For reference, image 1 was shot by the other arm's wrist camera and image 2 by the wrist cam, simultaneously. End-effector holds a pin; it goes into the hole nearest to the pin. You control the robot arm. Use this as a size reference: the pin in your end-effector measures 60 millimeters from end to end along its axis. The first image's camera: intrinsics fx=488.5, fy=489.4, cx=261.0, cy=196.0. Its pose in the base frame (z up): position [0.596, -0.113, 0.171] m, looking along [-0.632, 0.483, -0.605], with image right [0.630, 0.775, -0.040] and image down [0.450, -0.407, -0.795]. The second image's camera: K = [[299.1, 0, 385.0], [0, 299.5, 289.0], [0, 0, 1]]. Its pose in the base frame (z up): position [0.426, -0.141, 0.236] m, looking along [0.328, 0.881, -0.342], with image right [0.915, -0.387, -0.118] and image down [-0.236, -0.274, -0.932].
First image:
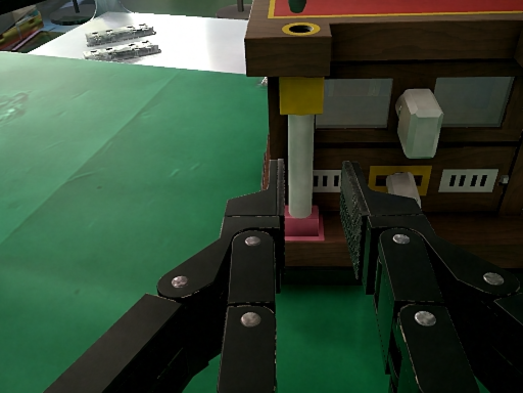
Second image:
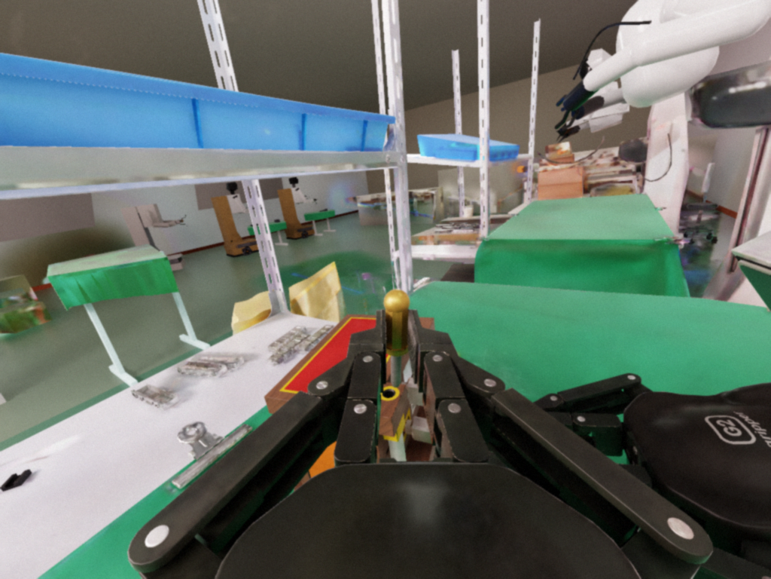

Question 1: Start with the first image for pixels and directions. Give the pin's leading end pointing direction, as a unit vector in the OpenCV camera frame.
[-0.01, 0.73, 0.69]

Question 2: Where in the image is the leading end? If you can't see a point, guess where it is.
(296, 11)

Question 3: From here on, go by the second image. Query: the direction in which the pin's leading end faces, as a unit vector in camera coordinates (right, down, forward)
[0.00, 0.94, 0.33]

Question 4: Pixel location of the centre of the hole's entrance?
(388, 393)

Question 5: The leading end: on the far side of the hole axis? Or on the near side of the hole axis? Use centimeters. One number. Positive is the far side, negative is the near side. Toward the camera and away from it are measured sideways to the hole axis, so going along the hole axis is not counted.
-0.36

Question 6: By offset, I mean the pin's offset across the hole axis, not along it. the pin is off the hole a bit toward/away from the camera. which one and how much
toward, 3.6 mm

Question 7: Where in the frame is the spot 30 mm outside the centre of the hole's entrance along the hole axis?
(382, 350)

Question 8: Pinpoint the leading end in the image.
(395, 385)

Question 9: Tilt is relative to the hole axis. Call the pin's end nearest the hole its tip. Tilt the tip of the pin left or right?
Right

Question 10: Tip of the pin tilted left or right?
Left

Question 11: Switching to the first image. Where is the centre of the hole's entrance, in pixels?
(300, 28)

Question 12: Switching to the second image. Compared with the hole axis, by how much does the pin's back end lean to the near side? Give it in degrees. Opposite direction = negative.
0

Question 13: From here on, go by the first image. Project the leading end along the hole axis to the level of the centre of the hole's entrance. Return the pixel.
(296, 34)

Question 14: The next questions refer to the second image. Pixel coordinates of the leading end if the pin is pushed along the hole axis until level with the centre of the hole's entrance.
(397, 396)

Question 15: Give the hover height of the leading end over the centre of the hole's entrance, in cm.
0.76 cm
